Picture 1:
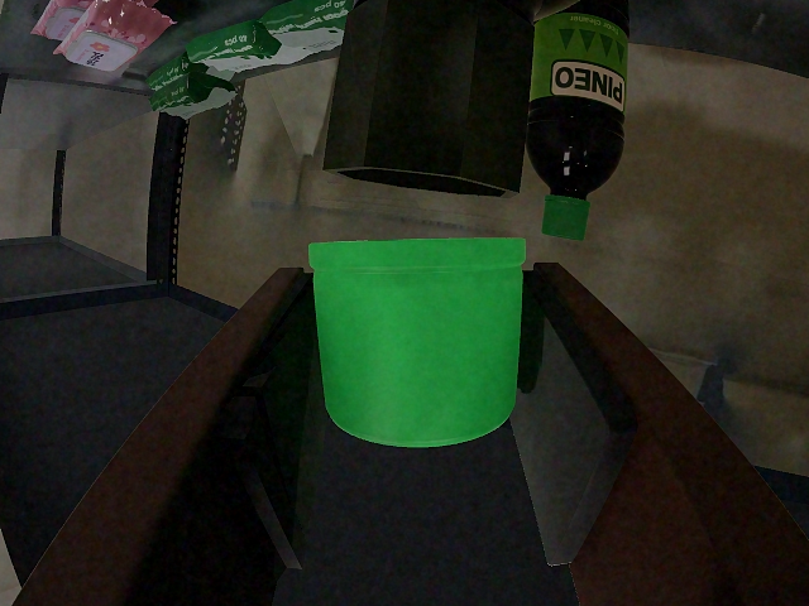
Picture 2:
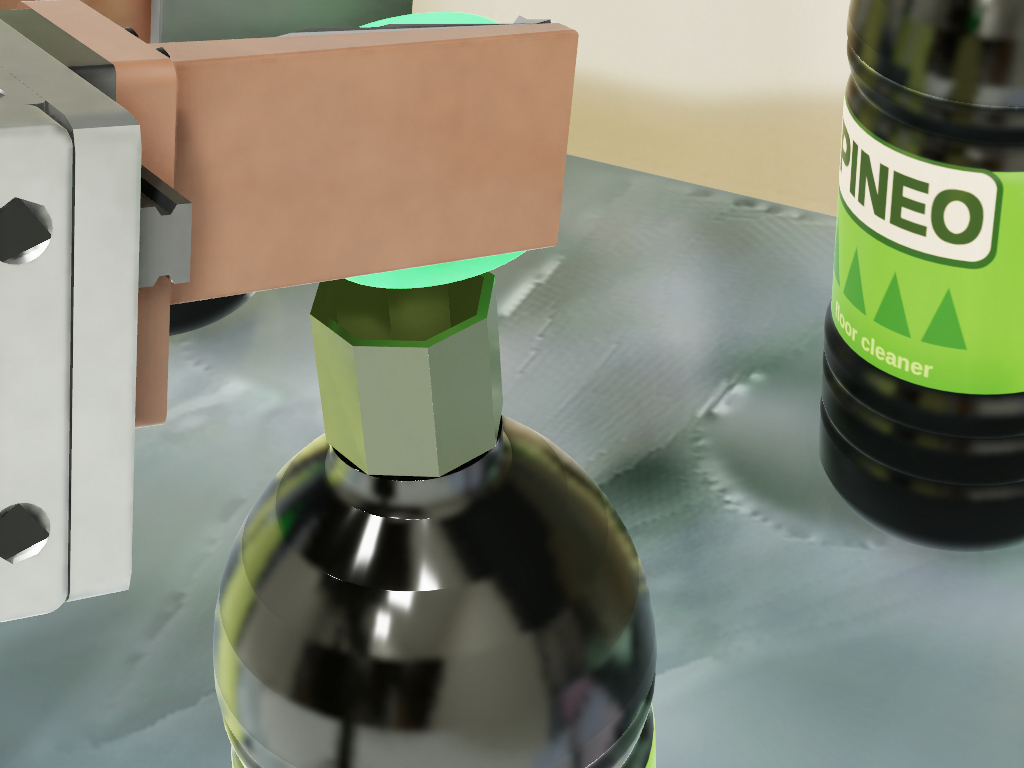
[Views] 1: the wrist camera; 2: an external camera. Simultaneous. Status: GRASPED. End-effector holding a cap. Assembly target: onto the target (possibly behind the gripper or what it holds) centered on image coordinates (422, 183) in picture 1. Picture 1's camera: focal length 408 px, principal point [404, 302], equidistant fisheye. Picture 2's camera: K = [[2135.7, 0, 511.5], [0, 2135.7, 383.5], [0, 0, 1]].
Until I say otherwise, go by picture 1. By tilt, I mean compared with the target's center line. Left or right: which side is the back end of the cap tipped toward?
Right

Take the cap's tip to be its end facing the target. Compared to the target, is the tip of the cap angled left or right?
Left.

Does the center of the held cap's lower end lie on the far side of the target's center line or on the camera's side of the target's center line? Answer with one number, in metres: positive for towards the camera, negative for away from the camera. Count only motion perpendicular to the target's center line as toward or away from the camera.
-0.0058

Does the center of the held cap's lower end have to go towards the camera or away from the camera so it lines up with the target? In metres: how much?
0.0058 m towards

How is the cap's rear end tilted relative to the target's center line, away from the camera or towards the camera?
towards

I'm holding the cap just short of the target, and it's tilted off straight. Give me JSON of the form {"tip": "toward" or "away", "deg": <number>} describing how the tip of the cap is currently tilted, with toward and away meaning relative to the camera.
{"tip": "away", "deg": 3}
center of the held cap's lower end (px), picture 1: [416, 238]
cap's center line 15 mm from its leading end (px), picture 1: [419, 342]
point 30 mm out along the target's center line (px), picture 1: [394, 403]
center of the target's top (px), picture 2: [404, 293]
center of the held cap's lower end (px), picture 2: [437, 231]
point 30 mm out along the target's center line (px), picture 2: [386, 91]
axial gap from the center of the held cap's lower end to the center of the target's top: 0.0073 m
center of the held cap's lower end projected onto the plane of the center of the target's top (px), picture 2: [441, 278]
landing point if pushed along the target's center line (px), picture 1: [423, 187]

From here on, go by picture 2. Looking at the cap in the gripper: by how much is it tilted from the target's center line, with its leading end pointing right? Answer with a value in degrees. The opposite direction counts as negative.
7

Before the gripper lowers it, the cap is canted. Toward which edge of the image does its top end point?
Left
